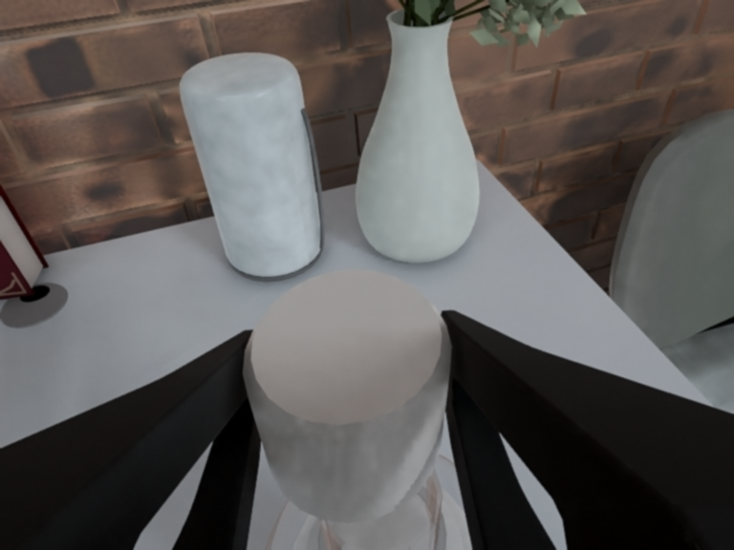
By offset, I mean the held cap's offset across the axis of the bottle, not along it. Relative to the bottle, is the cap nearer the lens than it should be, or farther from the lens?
Nearer
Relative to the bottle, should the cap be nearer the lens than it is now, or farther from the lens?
Farther
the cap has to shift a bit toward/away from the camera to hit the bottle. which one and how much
away, 3 mm
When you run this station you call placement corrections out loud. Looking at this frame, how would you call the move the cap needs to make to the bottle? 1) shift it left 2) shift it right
2
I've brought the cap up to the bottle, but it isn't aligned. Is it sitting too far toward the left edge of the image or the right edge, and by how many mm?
The left edge, 4 mm
